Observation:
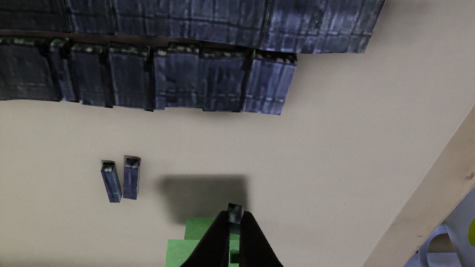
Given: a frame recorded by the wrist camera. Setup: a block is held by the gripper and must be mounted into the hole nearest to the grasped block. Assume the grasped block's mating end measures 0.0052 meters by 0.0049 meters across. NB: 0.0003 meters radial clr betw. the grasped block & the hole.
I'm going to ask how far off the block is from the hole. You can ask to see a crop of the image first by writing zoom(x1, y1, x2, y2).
zoom(180, 167, 280, 267)
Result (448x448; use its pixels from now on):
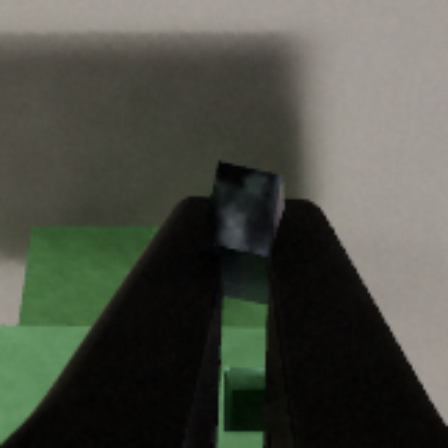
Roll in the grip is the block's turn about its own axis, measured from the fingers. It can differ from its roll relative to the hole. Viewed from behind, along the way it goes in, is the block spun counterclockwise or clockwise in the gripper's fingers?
clockwise
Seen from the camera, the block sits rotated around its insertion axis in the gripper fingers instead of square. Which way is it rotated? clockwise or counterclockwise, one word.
clockwise
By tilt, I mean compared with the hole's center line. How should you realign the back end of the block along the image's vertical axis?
Tilt it up
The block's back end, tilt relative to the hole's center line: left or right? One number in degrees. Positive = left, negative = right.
1
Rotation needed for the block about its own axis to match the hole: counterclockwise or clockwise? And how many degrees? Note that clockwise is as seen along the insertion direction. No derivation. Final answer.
Counterclockwise, 11 degrees
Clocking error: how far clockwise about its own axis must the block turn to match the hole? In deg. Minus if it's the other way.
-11
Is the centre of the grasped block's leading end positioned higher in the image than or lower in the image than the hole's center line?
Higher
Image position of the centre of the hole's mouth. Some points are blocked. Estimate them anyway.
(255, 399)
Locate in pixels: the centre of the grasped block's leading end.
(247, 265)
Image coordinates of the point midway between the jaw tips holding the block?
(245, 264)
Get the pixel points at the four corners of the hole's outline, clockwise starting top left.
(224, 367), (288, 368), (287, 432), (222, 431)
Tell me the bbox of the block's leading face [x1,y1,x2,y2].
[208, 226, 286, 306]
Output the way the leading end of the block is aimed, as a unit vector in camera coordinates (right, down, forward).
[0.06, 0.39, 0.92]
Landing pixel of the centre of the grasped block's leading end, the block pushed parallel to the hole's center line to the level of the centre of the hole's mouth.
(264, 354)
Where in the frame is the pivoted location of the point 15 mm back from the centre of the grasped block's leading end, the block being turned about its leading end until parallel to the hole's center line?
(236, 209)
